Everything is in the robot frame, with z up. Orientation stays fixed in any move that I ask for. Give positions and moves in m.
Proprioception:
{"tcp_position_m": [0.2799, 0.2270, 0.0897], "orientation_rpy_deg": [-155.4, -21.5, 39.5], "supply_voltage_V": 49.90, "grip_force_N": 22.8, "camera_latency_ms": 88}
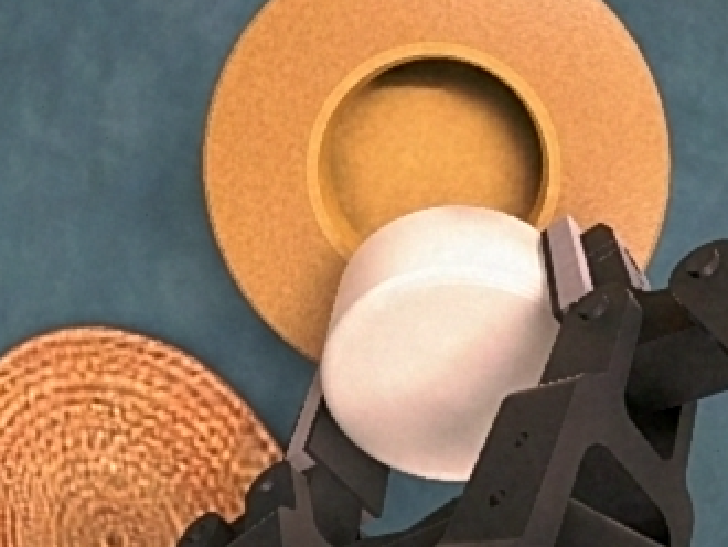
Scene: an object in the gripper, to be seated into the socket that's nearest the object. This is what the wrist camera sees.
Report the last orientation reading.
[-155.4, -21.5, 39.5]
